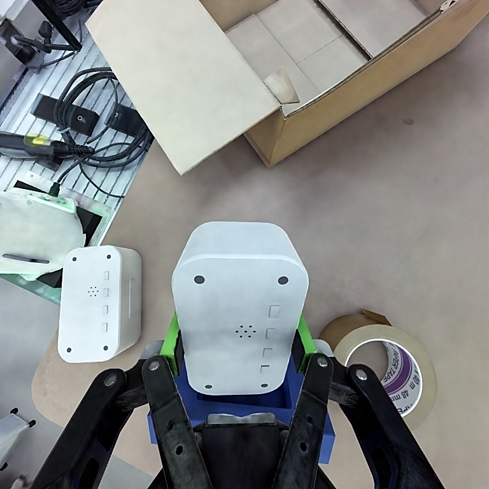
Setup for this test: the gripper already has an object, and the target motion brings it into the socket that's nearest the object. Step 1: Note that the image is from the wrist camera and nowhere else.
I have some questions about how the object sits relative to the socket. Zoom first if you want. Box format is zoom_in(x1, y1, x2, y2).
zoom_in(70, 150, 360, 440)
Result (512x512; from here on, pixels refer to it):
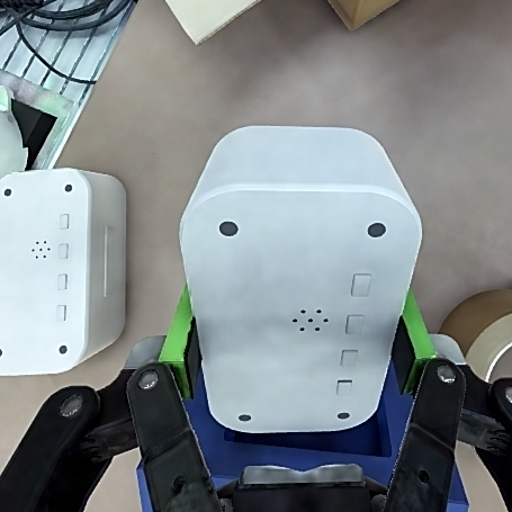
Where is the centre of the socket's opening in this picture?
(309, 398)
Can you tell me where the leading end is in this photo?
(293, 383)
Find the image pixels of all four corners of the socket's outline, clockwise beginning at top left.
(247, 354), (378, 365), (393, 458), (221, 440)
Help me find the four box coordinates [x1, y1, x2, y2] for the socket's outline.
[221, 354, 393, 458]
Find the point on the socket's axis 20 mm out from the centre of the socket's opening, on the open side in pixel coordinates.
(311, 369)
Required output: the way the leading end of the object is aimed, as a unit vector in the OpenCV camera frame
[-0.04, 0.88, 0.48]
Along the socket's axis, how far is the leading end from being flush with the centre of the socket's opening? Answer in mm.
12.7 mm
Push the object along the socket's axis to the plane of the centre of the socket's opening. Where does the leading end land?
(293, 402)
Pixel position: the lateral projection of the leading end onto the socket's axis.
(310, 380)
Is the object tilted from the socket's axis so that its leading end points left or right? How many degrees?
left, 1°
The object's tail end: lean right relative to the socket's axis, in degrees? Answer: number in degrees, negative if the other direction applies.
1
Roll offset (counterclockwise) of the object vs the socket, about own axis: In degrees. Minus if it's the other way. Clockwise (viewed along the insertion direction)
7
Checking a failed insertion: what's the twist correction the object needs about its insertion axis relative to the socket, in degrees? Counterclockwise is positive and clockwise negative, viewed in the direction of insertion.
-7°
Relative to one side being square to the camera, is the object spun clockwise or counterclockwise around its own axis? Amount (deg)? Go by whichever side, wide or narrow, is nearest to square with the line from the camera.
counterclockwise, 3°
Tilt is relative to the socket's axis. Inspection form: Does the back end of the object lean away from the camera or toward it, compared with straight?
The back end leans 12° toward the camera.
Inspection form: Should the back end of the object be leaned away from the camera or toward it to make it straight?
The back end should be leaned 12° away from the camera.
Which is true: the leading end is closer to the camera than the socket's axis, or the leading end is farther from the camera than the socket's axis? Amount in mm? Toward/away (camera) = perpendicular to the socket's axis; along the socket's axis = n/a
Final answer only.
closer, 2.4 mm
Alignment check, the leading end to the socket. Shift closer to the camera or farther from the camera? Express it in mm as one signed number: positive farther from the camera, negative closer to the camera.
2.4
